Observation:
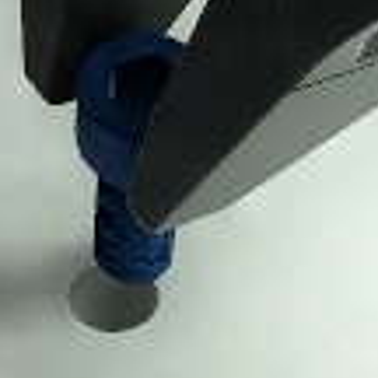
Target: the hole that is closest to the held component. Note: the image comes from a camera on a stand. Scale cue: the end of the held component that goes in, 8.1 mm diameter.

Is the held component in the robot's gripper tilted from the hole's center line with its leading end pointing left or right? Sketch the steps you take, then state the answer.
Leading end at (132, 252)
20 mm back along its center line: (142, 139)
If it were straight, that would be at (129, 111)
The difference has a component of 12.1 px right
At about 10.65 px/mm, that's 12.1 / 10.65 = 1.1 mm
Its rear end leans asin(1.1 / 20) = 3° that way, so its leading end points left
Answer: left
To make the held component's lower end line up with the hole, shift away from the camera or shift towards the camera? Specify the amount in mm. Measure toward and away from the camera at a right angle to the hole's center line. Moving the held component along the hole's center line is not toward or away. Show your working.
Leading end at (132, 252), hole at (113, 296)
Gap along the axis ≈ 2.5 mm
Pushed straight in, it lands at (133, 268)
Its miss has a component of 27.1 px away from the camera
Scale that way ≈ 7.51 px/mm
Offset = 27.1 / 7.51 = 3.6 mm
Answer: towards, 3.6 mm
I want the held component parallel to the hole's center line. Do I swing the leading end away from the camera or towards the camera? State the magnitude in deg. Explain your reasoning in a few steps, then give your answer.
Leading end at (132, 252)
20 mm back along its center line: (142, 139)
If it were straight, that would be at (129, 111)
The difference has a component of 25.9 px towards the camera
At about 7.72 px/mm, that's 25.9 / 7.72 = 3.4 mm
Its rear end leans asin(3.4 / 20) = 10° that way, so its leading end points away from the camera
Answer: towards, 10 deg
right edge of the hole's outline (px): (158, 295)
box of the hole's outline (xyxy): [68, 262, 157, 330]
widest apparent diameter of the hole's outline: 90 px
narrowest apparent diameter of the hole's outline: 68 px
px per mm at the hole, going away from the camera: 7.6
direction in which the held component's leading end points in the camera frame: [-0.11, 0.42, 0.90]
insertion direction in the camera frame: [-0.05, 0.56, 0.83]
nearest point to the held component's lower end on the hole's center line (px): (112, 280)
